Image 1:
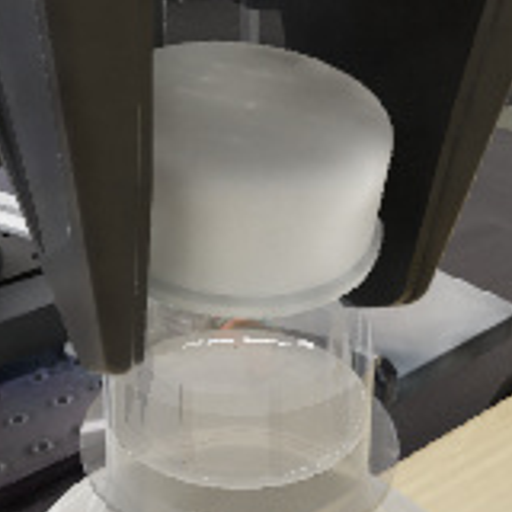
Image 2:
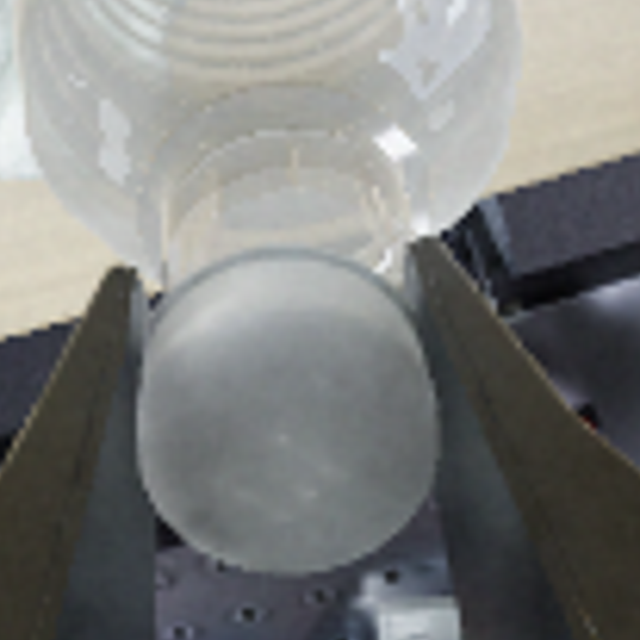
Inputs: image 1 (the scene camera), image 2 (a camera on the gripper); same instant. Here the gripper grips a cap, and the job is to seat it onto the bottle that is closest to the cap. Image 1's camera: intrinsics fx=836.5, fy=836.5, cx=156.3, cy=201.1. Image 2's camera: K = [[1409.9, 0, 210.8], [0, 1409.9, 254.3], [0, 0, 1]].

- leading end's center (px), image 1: (226, 214)
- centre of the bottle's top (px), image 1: (236, 329)
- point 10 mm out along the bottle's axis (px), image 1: (236, 230)
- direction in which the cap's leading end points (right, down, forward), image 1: [-0.06, 0.81, 0.58]
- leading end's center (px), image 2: (283, 387)
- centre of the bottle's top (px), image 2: (292, 280)
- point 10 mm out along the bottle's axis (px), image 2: (299, 343)
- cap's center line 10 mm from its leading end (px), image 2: (287, 435)
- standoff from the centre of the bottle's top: 0.0089 m
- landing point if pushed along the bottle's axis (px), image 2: (277, 329)
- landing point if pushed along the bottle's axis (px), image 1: (227, 297)
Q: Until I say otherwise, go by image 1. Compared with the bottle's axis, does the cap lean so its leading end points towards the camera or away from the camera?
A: away
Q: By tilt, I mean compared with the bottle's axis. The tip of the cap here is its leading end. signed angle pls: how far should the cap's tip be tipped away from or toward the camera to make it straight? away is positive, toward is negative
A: -13°
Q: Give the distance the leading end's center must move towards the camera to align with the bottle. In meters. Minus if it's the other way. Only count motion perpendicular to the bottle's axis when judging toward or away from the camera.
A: 0.0060
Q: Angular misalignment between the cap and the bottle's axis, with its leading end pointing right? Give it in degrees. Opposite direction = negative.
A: -6
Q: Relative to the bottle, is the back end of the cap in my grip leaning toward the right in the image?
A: Yes
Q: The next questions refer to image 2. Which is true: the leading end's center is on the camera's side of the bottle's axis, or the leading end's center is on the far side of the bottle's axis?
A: far side
